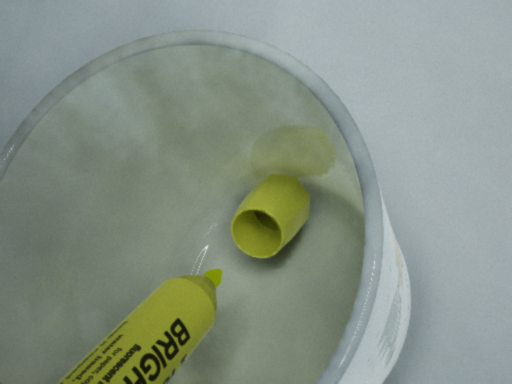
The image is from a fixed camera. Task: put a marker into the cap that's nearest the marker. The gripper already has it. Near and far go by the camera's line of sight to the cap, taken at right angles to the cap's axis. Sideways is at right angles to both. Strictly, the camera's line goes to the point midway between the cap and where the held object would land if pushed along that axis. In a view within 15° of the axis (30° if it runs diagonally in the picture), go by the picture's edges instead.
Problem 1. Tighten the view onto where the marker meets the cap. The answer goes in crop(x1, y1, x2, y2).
crop(130, 190, 310, 370)
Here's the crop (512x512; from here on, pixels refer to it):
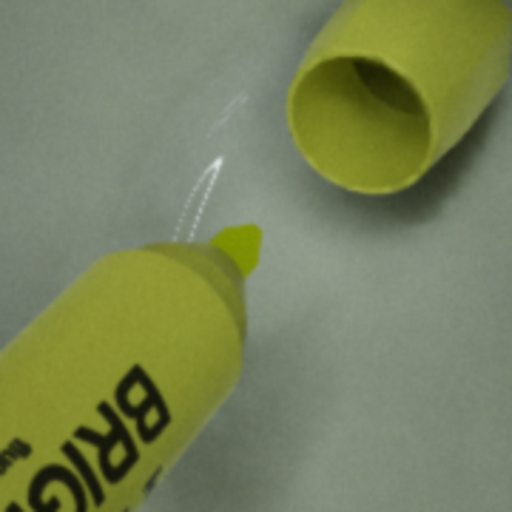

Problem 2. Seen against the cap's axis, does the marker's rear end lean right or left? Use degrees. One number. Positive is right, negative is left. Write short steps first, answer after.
Leading end at (246, 237)
30 mm back along its center line: (74, 424)
If it were straight, that would be at (94, 426)
The difference has a component of 16.9 px left
At about 12.86 px/mm, that's 16.9 / 12.86 = 1.3 mm
Its rear end leans asin(1.3 / 30) = 2° that way, so its leading end points right
Answer: -2

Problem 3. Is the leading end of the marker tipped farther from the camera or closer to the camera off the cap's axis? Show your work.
If it were straight, the marker would be seen about 38° from end-on
It's seen about 41° from end-on
Its rear end leans 41 - 38 = 3° farther from the camera, so its leading end points closer to the camera
Answer: closer

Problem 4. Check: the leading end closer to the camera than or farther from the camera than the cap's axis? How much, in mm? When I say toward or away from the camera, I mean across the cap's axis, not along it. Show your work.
Leading end at (246, 237), cap at (360, 123)
Gap along the axis ≈ 21.2 mm
Pushed straight in, it lands at (329, 133)
Its miss has a component of 27.4 px farther from the camera
Scale that way ≈ 8.34 px/mm
Offset = 27.4 / 8.34 = 3.3 mm
Answer: farther, 3.3 mm

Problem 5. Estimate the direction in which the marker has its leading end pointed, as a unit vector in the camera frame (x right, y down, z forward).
[0.40, -0.39, 0.83]

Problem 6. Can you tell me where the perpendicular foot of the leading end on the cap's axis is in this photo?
(279, 226)
